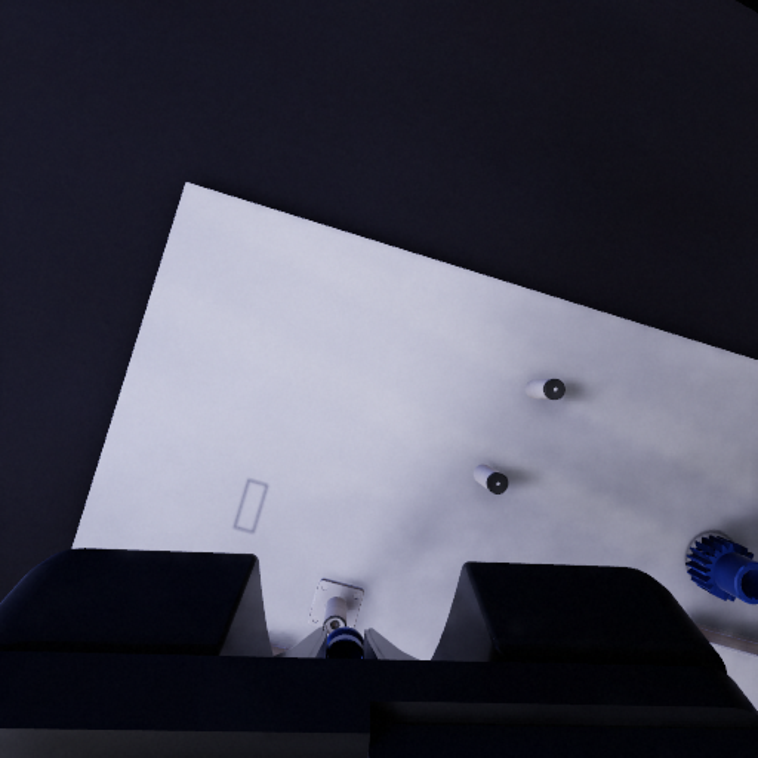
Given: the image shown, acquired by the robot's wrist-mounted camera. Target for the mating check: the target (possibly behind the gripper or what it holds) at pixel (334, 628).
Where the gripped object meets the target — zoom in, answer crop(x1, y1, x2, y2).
crop(250, 560, 400, 710)
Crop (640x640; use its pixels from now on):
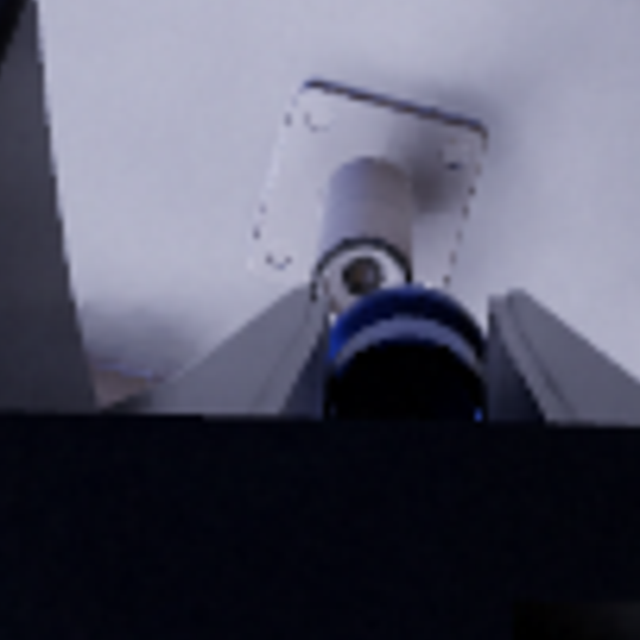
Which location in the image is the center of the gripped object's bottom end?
[404, 384]
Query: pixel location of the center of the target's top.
[362, 290]
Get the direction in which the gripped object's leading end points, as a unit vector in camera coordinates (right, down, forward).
[-0.07, 0.29, 0.95]
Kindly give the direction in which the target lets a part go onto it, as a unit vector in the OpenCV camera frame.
[-0.06, 0.02, 1.00]
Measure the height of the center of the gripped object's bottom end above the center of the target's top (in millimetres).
12.9
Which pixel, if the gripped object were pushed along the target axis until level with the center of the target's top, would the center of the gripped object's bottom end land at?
[405, 295]
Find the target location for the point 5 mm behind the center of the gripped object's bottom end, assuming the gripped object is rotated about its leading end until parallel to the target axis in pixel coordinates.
[403, 423]
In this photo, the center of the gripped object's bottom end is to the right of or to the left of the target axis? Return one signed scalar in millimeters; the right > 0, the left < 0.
3.6
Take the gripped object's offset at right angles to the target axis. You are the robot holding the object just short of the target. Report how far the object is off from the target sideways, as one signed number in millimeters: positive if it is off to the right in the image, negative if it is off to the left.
+3.6 mm
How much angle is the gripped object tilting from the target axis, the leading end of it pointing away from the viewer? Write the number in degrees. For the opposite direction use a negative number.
16
